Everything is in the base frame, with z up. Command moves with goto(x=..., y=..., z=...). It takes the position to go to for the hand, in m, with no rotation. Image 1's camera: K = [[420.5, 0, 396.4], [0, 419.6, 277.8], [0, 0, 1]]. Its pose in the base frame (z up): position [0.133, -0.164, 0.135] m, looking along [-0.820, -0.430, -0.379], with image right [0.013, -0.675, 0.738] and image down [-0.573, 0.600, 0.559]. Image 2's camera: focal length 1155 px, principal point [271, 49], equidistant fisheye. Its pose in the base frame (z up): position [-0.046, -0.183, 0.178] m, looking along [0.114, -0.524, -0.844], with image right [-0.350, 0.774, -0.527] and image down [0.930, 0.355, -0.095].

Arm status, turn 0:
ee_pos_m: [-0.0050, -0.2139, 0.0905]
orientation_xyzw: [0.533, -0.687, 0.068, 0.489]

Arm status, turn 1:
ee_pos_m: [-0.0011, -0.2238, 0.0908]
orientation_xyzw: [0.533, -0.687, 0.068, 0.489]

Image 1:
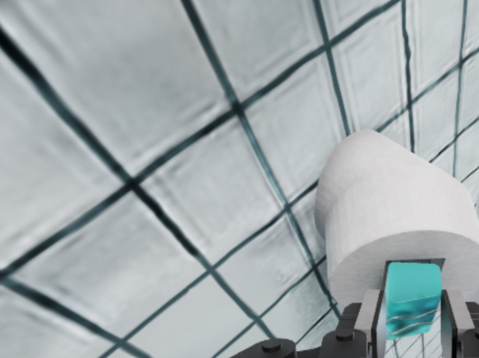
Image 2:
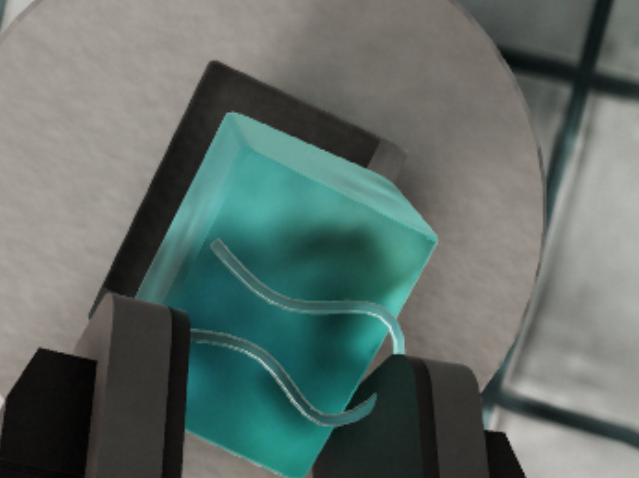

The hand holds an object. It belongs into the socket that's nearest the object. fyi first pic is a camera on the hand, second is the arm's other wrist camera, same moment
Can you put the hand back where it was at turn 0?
goto(x=-0.0050, y=-0.2139, z=0.0905)

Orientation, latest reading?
[0.533, -0.687, 0.068, 0.489]

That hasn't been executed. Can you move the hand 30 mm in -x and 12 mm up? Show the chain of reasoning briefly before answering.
Now at [-0.0011, -0.2238, 0.0908]
Move by [-0.0300, 0.0000, 0.0120]
x: -0.0011 - 0.0300 = -0.0311
y: -0.2238 + 0.0000 = -0.2238
z: 0.0908 + 0.0120 = 0.1028
So: goto(x=-0.0311, y=-0.2238, z=0.1028)
